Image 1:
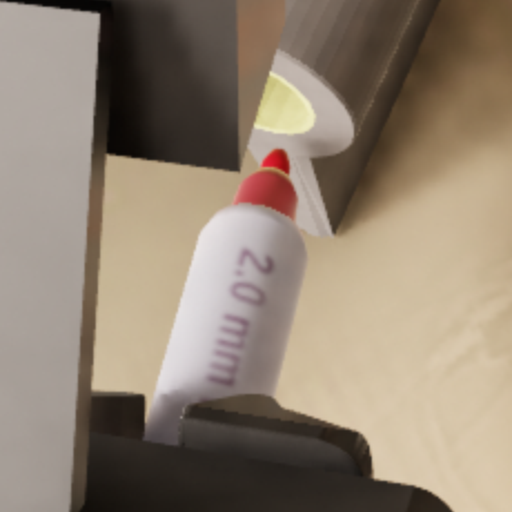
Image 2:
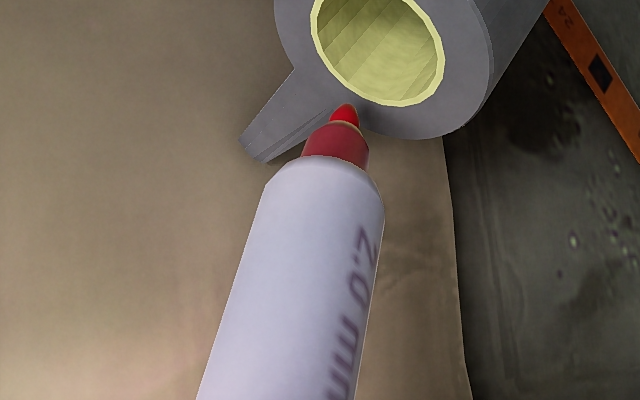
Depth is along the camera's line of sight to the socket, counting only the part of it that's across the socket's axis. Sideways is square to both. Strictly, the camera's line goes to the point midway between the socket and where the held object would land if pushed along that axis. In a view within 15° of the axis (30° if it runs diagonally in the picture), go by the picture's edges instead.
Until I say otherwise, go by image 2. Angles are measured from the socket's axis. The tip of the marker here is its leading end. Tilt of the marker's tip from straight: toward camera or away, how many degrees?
Away, 11°

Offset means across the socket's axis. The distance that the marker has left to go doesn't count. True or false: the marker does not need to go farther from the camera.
True

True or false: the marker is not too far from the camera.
False

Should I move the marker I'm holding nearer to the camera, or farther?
I should move it nearer.

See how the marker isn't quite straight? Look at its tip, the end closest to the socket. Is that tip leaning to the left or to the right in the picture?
Left

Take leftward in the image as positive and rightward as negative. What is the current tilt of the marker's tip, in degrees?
16°

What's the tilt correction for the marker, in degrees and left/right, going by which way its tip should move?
16° right
